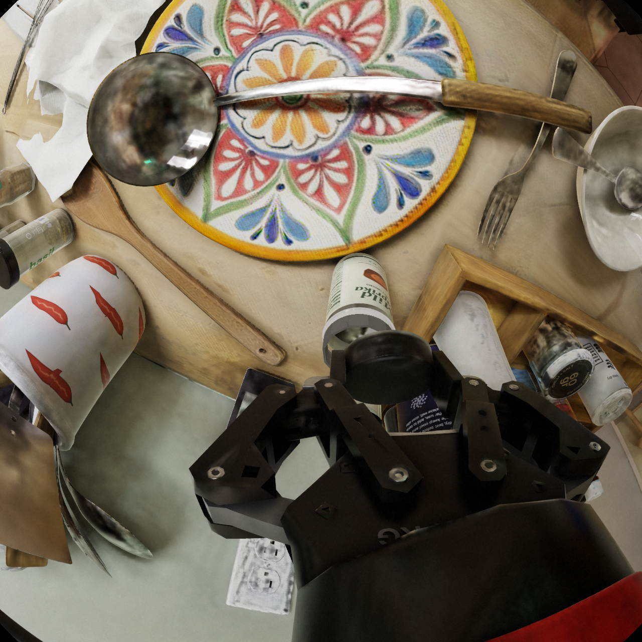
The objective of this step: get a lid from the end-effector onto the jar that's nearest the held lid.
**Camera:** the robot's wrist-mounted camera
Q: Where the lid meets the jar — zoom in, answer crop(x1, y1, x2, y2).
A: crop(250, 250, 480, 480)
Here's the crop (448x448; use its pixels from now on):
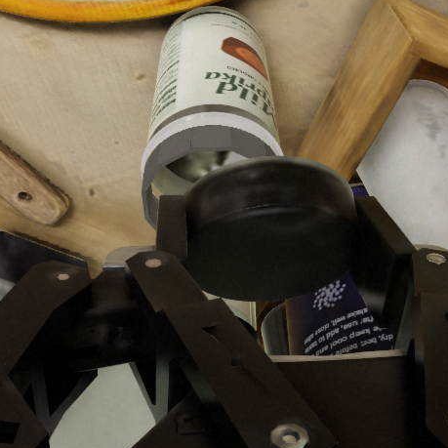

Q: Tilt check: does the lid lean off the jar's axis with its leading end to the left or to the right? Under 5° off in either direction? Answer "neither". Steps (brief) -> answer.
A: Leading end at [266, 213]
10 mm back along its center line: [269, 242]
If it were straight, that would be at [268, 238]
The difference has a component of 0.9 px to the right
At about 3.59 px/mm, that's 0.9 / 3.59 = 0.3 mm
Its tail end leans asin(0.3 / 10) = 2° that way, so its leading end points to the left
So: neither

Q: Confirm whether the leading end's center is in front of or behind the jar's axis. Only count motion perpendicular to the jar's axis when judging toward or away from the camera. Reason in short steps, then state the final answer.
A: Leading end at [266, 213], jar at [213, 204]
Gap along the axis ≈ 12.5 mm
Pushed straight on, it lands at [263, 185]
Its miss has a component of 15.8 px toward the viewer
Scale that way ≈ 2.45 px/mm
Offset = 15.8 / 2.45 = 6.4 mm
So: in front

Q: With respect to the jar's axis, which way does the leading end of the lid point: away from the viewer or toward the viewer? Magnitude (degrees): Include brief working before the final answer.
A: Leading end at [266, 213]
10 mm back along its center line: [269, 242]
If it were straight, that would be at [268, 238]
The difference has a component of 5.2 px away from the viewer
At about 2.53 px/mm, that's 5.2 / 2.53 = 2.1 mm
Its tail end leans asin(2.1 / 10) = 12° that way, so its leading end points toward the viewer
So: toward, 12°

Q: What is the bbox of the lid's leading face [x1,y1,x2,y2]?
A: [177, 154, 353, 259]

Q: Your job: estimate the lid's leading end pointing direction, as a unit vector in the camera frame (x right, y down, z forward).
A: [0.04, -0.73, 0.68]
